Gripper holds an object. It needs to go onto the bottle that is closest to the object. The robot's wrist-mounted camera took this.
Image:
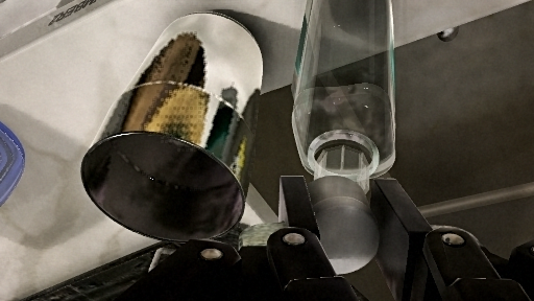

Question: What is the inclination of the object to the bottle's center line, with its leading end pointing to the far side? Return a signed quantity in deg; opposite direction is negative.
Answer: 20
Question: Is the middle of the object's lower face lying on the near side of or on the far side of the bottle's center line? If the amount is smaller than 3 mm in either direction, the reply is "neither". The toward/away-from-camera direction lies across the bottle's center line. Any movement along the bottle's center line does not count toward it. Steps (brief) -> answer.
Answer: Leading end at (330, 207), bottle at (340, 187)
Gap along the axis ≈ 10.0 mm
Pushed straight on, it lands at (332, 183)
Its miss has a component of 3.5 px to the near side
Scale that way ≈ 2.04 px/mm
Offset = 3.5 / 2.04 = 1.7 mm
=> neither
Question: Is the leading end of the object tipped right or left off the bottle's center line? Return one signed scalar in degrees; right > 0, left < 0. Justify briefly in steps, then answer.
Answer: Leading end at (330, 207)
10 mm back along its center line: (335, 225)
If it were straight, that would be at (328, 233)
The difference has a component of 6.8 px right
At about 3.38 px/mm, that's 6.8 / 3.38 = 2.0 mm
Its tail end leans asin(2.0 / 10) = 12° that way, so its leading end points left
=> -12
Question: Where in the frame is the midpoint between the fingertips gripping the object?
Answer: (333, 204)
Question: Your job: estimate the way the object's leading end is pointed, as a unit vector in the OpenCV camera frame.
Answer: [-0.06, -0.43, 0.90]
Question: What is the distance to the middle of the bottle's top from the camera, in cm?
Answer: 18.6 cm
